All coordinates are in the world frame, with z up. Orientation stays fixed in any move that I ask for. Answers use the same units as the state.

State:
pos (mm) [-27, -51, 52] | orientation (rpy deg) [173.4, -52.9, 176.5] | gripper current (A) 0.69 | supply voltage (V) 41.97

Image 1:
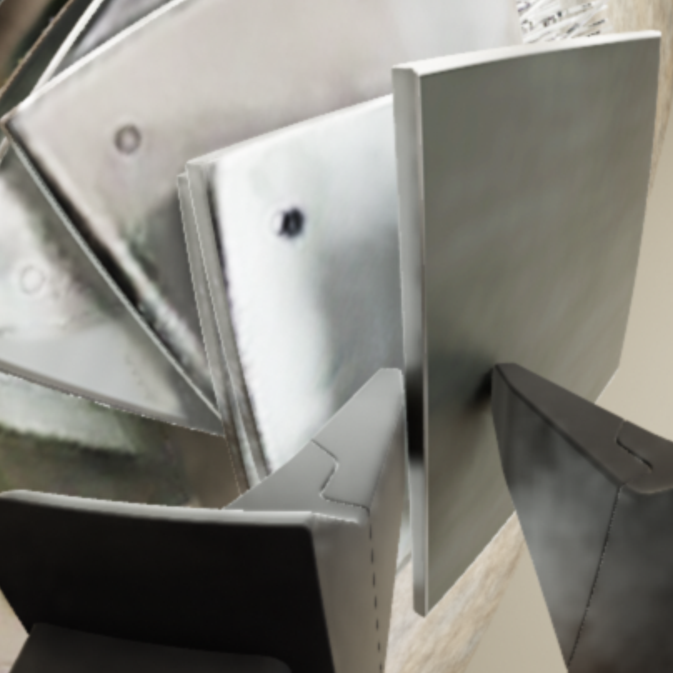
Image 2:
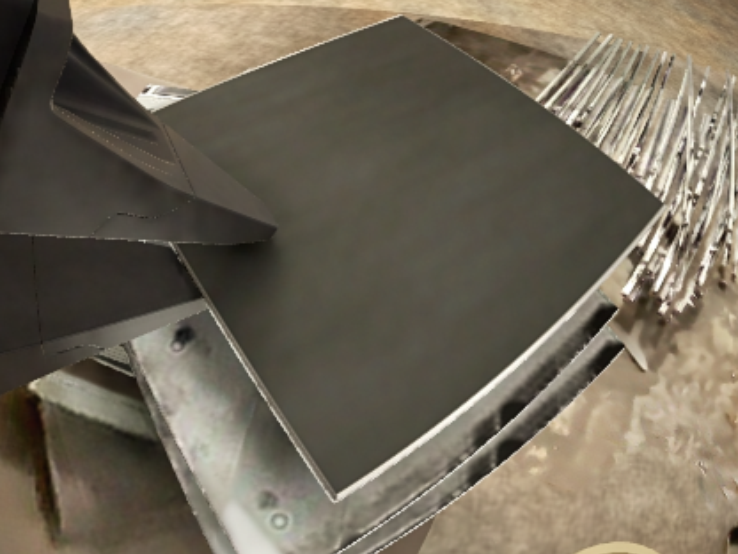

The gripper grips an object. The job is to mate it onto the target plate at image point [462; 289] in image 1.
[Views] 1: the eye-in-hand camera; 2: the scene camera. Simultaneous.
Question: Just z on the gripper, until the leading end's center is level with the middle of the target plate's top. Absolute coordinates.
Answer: [-27, -51, 35]

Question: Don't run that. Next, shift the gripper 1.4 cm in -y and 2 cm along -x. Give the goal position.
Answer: [-47, -65, 52]
